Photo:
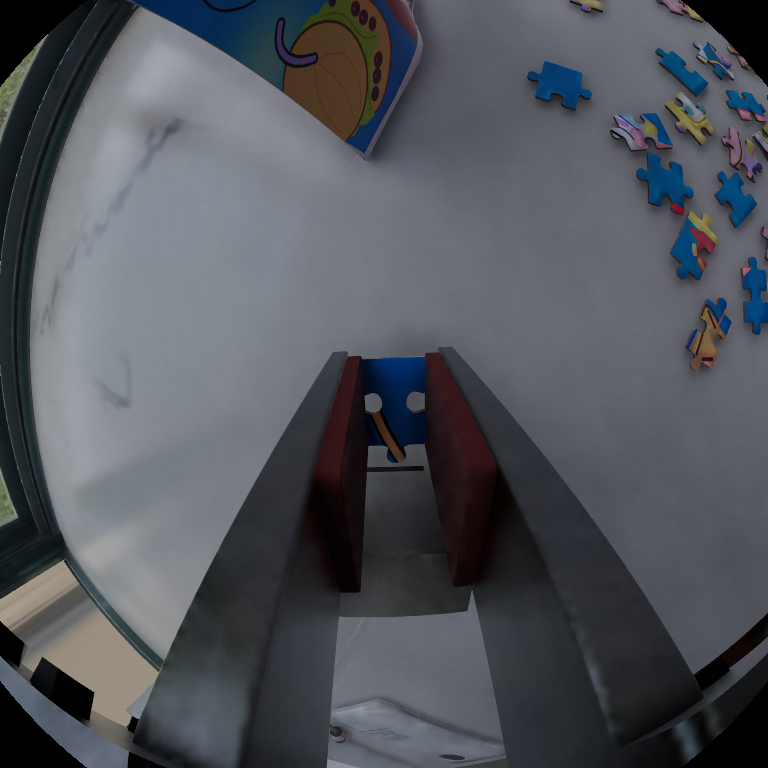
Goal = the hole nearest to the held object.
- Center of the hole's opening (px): [395, 469]
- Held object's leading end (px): [396, 461]
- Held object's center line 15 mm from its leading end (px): [394, 401]
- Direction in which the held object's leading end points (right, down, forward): [0.05, 0.97, 0.22]
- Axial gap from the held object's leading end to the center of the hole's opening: 7.5 mm
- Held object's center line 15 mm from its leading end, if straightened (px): [395, 400]
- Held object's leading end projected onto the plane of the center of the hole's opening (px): [396, 488]

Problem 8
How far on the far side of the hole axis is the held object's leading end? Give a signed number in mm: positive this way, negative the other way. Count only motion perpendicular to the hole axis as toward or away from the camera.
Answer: -10.7

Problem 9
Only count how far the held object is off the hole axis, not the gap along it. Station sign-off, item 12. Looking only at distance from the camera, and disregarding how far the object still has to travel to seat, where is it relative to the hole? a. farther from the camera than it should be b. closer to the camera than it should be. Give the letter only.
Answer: b

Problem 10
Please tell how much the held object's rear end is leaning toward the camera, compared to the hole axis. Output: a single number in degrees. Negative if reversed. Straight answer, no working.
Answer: +0.4

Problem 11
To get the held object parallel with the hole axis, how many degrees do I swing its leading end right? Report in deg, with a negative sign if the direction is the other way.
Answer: -1.5

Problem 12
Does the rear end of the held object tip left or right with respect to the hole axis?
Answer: Left

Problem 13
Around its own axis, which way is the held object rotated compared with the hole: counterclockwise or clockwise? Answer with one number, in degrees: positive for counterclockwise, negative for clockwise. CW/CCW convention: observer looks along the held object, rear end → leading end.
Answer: -2.6

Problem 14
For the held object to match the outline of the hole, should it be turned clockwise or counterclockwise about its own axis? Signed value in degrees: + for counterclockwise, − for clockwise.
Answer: +2.6
